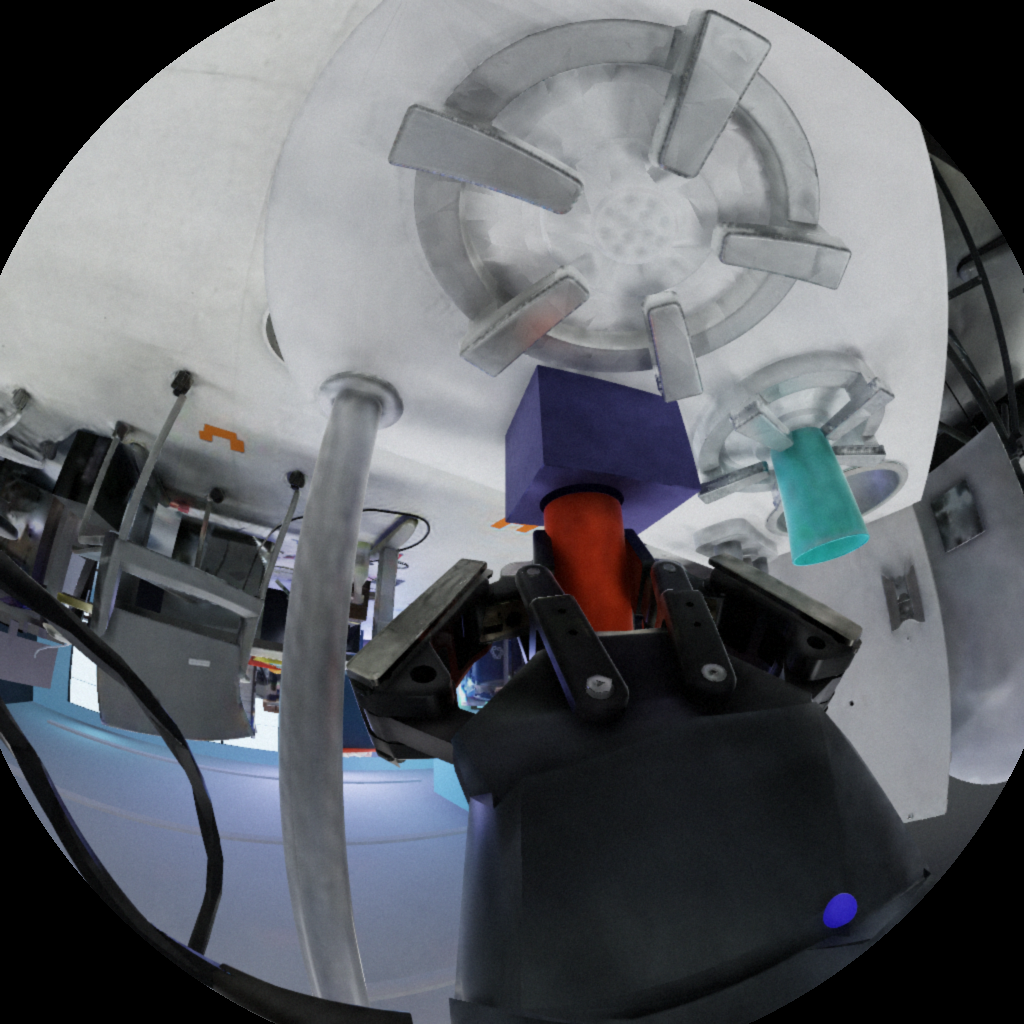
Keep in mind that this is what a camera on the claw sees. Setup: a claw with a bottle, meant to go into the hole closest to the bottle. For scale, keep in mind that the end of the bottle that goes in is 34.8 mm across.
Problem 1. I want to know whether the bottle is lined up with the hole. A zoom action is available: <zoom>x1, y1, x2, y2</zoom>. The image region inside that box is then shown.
<zoom>480, 430, 720, 670</zoom>
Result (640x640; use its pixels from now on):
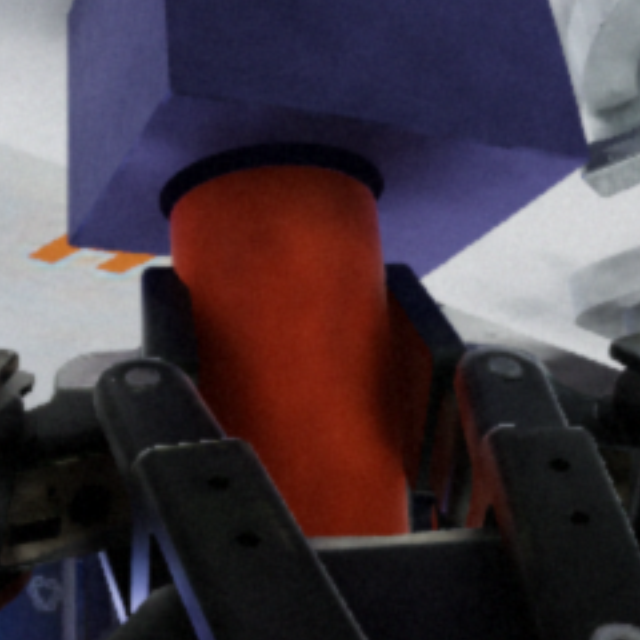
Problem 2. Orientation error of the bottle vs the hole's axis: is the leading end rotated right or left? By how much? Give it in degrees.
0°
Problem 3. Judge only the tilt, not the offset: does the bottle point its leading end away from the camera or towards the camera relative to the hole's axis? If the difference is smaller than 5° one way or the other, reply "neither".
neither
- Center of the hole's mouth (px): (272, 197)
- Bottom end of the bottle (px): (272, 209)
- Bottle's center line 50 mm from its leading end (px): (293, 509)
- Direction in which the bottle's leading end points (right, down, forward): [0.00, -0.91, 0.41]
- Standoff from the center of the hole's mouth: 1 mm
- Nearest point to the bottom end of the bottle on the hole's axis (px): (272, 202)
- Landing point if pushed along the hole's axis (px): (272, 204)
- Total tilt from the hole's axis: 0°
